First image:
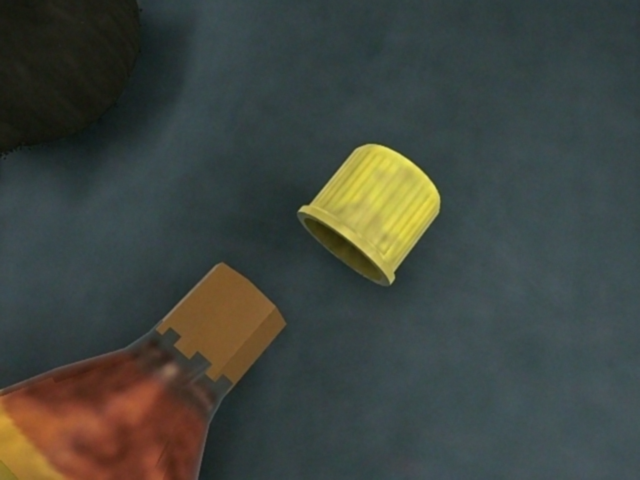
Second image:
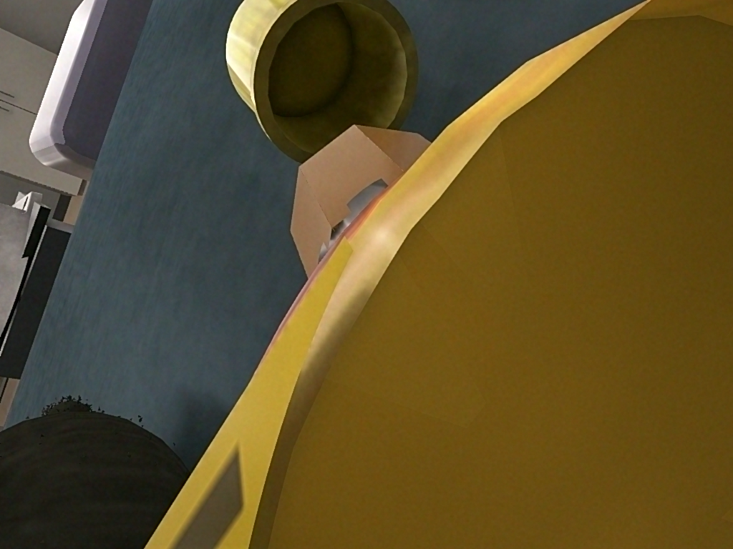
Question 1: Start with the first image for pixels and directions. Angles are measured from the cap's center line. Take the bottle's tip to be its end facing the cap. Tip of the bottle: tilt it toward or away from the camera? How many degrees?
Toward, 12°
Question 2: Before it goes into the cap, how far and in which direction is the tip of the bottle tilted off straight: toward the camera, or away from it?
12° away from the camera
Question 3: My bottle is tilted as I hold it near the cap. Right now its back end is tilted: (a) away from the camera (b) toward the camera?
b
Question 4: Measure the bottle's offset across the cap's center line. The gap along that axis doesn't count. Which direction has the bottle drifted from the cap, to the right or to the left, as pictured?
It has drifted to the left.
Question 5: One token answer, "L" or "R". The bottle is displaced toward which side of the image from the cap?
L
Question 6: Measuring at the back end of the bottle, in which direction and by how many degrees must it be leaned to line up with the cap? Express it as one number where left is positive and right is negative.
-3°
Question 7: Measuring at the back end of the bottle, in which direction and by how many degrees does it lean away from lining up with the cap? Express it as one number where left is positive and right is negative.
+3°
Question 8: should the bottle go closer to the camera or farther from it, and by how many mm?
closer to the camera, 4 mm
